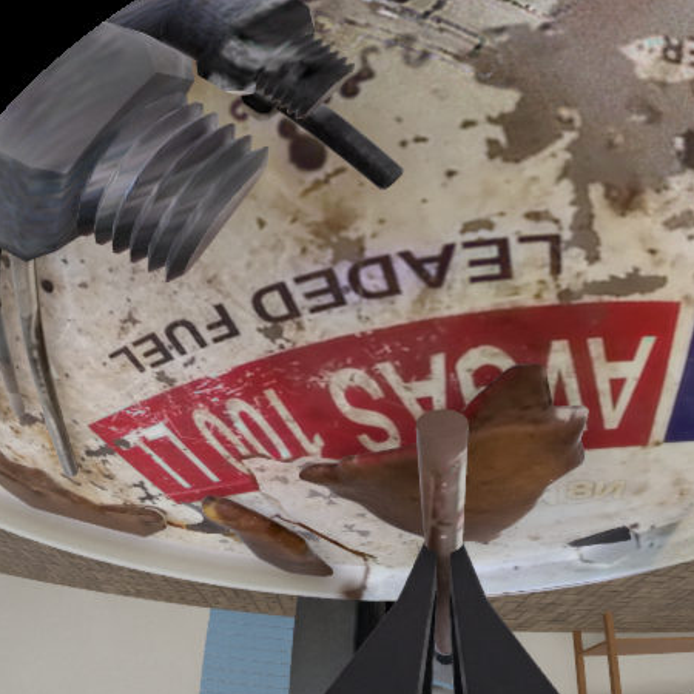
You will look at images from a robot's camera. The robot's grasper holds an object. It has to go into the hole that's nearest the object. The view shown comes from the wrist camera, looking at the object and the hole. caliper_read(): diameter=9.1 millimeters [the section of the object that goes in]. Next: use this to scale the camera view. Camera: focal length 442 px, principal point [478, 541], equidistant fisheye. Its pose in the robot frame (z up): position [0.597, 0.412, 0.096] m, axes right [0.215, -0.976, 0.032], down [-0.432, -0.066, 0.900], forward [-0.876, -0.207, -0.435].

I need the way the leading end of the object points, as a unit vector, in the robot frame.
[-0.96, -0.15, 0.25]

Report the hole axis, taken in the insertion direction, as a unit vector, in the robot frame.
[-0.99, -0.16, 0.00]

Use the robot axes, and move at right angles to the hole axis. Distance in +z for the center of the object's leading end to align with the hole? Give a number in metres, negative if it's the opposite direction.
0.0003

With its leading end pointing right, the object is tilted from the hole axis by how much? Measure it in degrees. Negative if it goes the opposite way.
0

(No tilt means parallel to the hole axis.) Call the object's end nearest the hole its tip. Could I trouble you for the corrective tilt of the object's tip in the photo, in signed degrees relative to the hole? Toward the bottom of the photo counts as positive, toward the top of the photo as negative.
-14°

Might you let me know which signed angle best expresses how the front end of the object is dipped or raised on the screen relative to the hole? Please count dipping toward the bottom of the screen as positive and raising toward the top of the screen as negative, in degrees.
+14°
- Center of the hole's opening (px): [446, 653]
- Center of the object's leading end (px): [445, 646]
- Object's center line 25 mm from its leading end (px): [444, 615]
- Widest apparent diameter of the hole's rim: 23 px
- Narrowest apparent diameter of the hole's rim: 22 px
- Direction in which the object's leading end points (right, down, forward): [-0.05, 0.65, 0.76]

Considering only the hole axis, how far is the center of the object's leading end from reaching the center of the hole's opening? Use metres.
Unclear when looking along the axis: probably 0.0030 to 0.0240 m. A side view would help.
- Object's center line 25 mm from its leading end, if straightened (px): [445, 631]
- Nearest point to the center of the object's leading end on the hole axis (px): [446, 647]
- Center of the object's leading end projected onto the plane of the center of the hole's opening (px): [446, 653]
